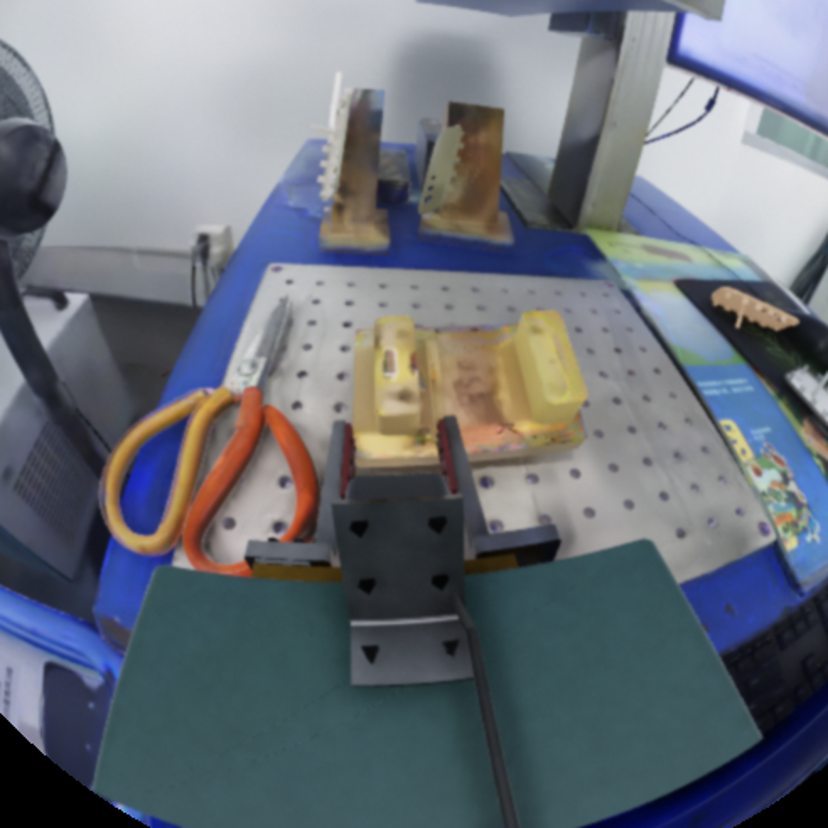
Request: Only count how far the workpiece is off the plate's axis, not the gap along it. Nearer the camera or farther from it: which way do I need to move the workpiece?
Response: Farther from it.

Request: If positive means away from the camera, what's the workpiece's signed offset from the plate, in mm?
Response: -23 mm

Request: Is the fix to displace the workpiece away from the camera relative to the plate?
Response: Yes

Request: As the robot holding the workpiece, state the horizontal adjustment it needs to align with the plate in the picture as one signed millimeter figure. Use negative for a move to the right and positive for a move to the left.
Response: -11 mm

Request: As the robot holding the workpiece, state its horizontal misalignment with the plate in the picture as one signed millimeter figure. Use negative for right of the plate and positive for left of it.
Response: +11 mm

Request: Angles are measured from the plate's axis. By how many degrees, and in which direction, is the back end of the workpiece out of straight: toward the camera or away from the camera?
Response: 12°, toward the camera

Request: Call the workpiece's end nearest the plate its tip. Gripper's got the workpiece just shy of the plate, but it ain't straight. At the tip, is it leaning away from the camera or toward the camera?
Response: Away

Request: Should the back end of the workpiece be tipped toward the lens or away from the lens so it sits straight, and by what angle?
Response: Away from the lens, 12°
